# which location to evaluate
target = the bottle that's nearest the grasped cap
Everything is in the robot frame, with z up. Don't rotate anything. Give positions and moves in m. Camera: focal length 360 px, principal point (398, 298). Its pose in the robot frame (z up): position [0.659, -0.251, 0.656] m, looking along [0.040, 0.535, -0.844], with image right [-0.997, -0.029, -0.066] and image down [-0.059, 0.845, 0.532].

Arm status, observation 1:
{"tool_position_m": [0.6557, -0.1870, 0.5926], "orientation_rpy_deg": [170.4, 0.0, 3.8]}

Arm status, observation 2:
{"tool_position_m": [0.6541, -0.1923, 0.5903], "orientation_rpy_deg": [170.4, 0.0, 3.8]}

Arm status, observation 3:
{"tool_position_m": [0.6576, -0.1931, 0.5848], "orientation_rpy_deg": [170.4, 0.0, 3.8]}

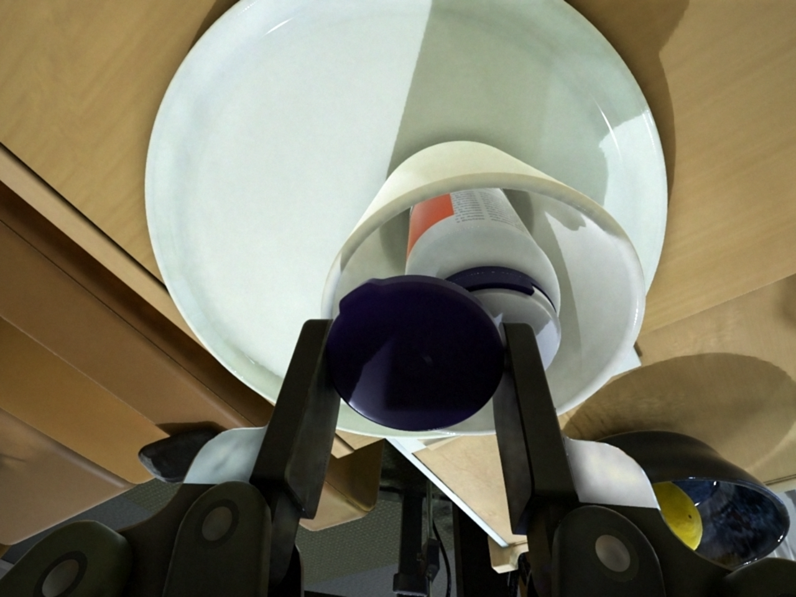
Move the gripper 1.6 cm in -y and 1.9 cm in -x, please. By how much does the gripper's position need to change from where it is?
[-0.0190, -0.0160, 0.0000]

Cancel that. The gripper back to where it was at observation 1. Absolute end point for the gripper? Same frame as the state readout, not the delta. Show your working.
Now at [0.6576, -0.1931, 0.5848]
Move by [-0.0019, 0.0061, 0.0078]
x: 0.6576 - 0.0019 = 0.6557
y: -0.1931 + 0.0061 = -0.1870
z: 0.5848 + 0.0078 = 0.5926
Final answer: [0.6557, -0.1870, 0.5926]

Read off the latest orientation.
[170.4, 0.0, 3.8]
